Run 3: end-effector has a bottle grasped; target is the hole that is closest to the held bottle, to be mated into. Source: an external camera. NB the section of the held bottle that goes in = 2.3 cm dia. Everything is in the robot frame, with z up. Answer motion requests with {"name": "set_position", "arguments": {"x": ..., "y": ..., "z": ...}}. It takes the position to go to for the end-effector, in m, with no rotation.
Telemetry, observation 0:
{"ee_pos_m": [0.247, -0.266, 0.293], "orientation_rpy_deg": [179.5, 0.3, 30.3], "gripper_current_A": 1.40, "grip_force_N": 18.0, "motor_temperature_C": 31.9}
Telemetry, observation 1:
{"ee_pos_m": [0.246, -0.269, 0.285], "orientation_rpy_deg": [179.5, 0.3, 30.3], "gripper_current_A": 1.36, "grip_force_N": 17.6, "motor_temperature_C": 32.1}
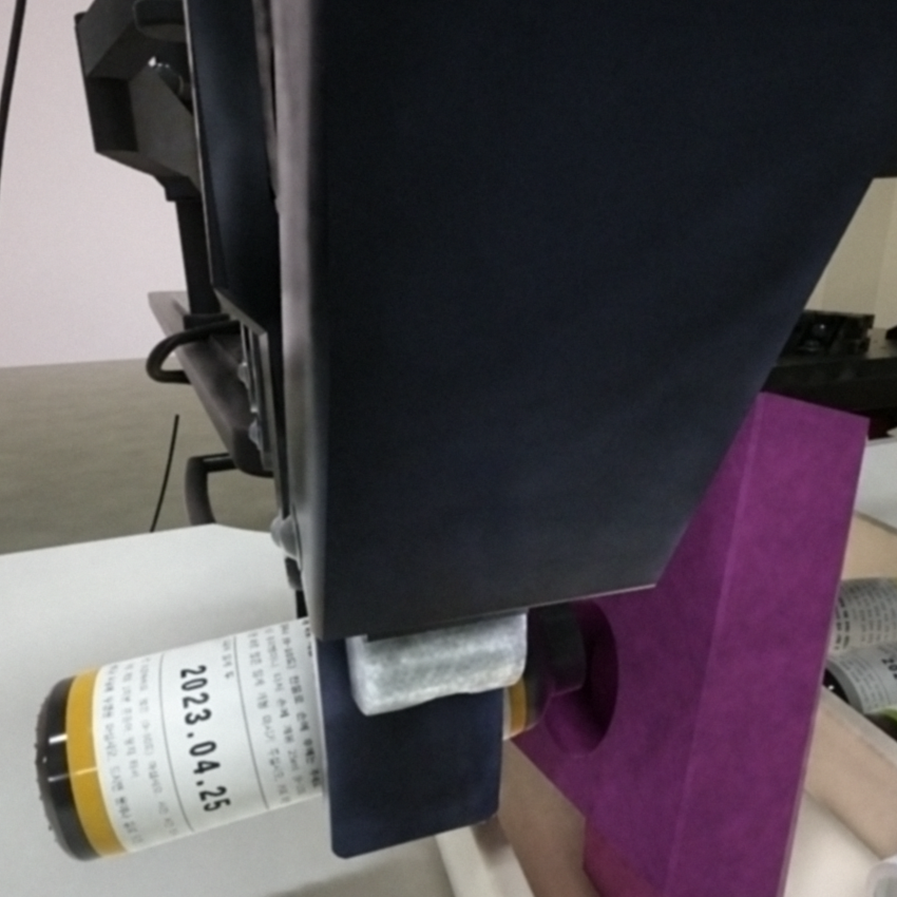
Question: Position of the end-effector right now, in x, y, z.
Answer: [0.246, -0.269, 0.285]
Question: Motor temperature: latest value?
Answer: 32.1 C
